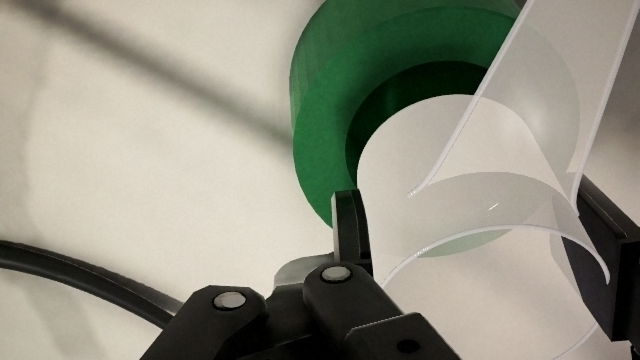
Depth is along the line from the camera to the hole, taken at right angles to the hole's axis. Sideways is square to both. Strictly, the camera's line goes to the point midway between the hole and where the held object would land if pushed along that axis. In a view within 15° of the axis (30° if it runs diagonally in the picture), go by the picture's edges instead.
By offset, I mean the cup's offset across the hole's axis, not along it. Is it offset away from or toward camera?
Away
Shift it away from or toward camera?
Toward
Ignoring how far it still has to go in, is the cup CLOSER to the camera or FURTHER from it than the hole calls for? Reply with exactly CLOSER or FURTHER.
FURTHER
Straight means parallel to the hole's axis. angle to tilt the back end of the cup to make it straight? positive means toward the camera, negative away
+6°
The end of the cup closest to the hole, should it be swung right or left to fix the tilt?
It should be swung left.
